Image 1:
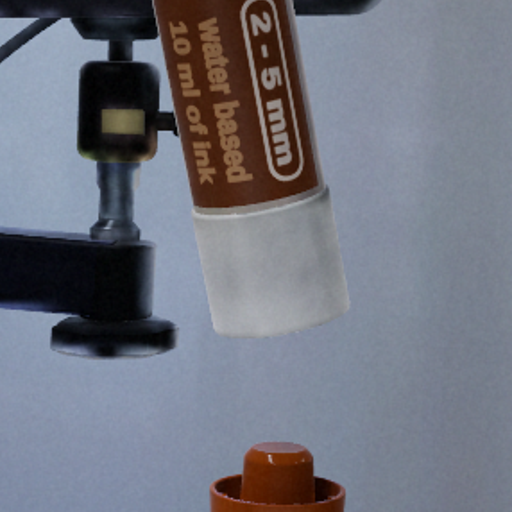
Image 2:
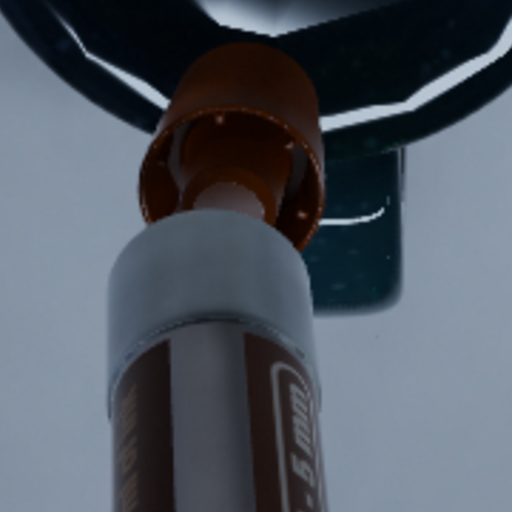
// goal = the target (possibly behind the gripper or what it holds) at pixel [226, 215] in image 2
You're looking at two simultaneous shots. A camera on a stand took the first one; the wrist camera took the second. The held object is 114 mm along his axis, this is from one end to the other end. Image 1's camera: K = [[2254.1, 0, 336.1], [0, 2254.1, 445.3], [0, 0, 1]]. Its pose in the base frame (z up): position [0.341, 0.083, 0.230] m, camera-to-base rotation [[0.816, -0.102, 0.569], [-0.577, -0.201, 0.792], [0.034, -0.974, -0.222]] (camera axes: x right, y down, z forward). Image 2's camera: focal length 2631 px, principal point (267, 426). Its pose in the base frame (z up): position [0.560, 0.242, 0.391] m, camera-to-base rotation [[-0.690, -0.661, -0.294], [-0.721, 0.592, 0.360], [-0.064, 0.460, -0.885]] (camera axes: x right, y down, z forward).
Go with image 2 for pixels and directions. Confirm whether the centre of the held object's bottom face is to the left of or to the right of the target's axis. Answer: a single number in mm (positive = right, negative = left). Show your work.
Leading end at (208, 292), target at (226, 215)
Gap along the axis ≈ 17.1 mm
Pushed straight on, it lands at (223, 216)
Its miss has a component of 3.3 px left
Scale that way ≈ 10.67 px/mm
Offset = 3.3 / 10.67 = 0.3 mm
=> -0.3
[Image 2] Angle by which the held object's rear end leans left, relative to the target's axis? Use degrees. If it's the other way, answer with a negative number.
-8
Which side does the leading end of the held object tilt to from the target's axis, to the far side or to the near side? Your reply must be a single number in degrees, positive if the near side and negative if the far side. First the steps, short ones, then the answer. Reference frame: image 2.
Leading end at (208, 292)
20 mm back along its center line: (215, 433)
If it were straight, that would be at (187, 394)
The difference has a component of 36.0 px to the far side
At about 10.84 px/mm, that's 36.0 / 10.84 = 3.3 mm
Its rear end leans asin(3.3 / 20) = 9° that way, so its leading end points to the near side
=> 9
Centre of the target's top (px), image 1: (278, 447)
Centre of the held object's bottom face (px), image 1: (282, 318)
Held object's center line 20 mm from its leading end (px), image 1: (254, 168)
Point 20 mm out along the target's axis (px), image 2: (209, 305)
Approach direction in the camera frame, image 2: [0.06, -0.46, 0.89]
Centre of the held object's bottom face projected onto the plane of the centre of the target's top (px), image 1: (278, 446)
